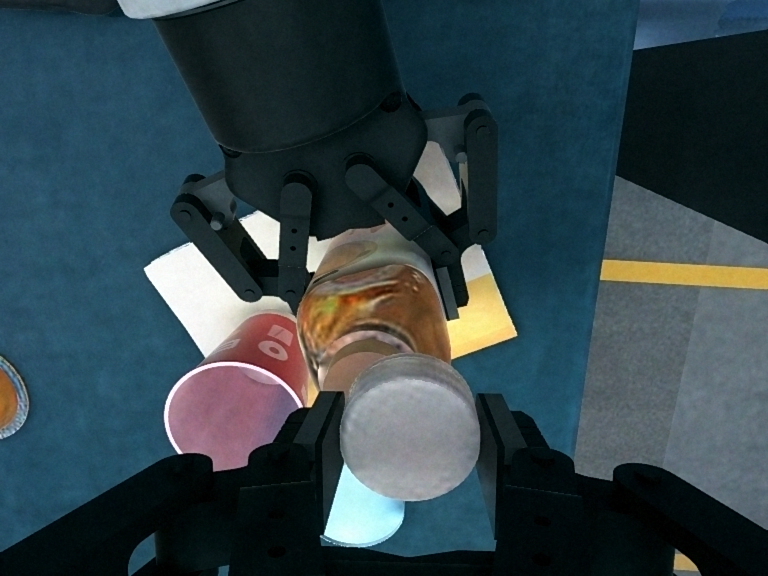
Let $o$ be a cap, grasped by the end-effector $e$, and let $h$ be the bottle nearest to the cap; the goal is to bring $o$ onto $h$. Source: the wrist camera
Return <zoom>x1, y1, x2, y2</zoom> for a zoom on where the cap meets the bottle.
<zoom>290, 270, 570, 550</zoom>
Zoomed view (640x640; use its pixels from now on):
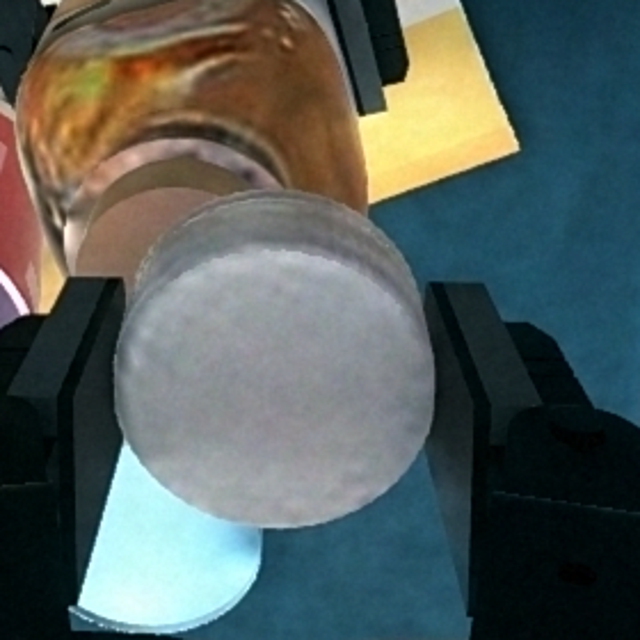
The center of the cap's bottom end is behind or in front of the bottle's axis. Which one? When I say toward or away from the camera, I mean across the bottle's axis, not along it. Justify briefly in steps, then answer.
Leading end at (274, 323), bottle at (178, 281)
Gap along the axis ≈ 24.5 mm
Pushed straight on, it lands at (274, 229)
Its miss has a component of 60.3 px toward the viewer
Scale that way ≈ 5.73 px/mm
Offset = 60.3 / 5.73 = 10.5 mm
Answer: In front
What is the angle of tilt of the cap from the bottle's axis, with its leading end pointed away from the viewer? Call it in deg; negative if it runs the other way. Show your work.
If it were straight, the cap would be seen about 34° from end-on
It's seen about 30° from end-on
Its rear end leans 34 - 30 = 4° toward the viewer, so its leading end points away from the viewer
Answer: 4
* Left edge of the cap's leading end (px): (127, 310)
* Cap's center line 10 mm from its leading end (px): (273, 364)
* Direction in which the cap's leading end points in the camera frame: [0.05, -0.29, 0.96]
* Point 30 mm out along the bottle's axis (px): (160, 406)
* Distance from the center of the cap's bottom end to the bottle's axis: 17.5 mm
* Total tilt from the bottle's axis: 4°
